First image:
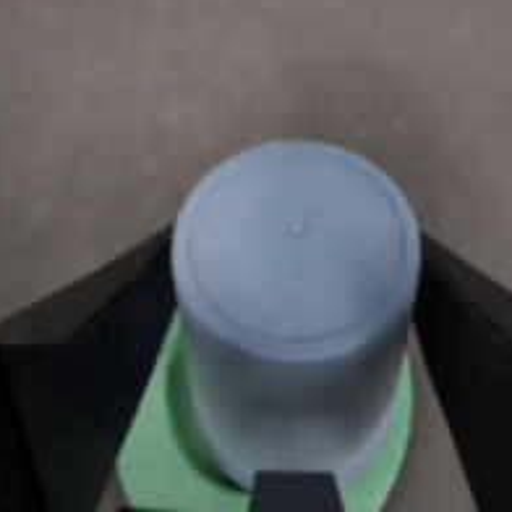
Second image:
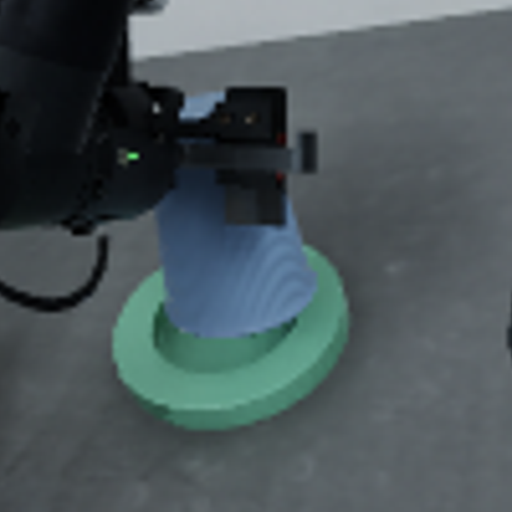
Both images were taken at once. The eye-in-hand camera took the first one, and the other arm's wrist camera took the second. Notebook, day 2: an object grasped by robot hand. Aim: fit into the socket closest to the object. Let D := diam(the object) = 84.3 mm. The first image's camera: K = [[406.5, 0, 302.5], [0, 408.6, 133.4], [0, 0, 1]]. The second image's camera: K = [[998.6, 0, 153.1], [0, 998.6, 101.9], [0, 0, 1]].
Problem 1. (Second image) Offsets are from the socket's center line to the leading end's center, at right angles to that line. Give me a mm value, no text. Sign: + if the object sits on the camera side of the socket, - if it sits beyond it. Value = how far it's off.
8.0
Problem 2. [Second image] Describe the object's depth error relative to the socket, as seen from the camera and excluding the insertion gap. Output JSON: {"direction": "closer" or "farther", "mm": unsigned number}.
{"direction": "closer", "mm": 8.0}
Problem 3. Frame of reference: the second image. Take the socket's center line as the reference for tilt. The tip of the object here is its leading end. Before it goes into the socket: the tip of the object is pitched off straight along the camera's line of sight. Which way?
Toward the lens
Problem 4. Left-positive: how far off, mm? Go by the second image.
-11.9 mm
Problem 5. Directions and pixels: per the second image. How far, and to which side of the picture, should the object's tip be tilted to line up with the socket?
7° to the right
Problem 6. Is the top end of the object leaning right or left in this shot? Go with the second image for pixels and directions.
Right.
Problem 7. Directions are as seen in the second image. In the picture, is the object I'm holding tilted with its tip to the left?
Yes
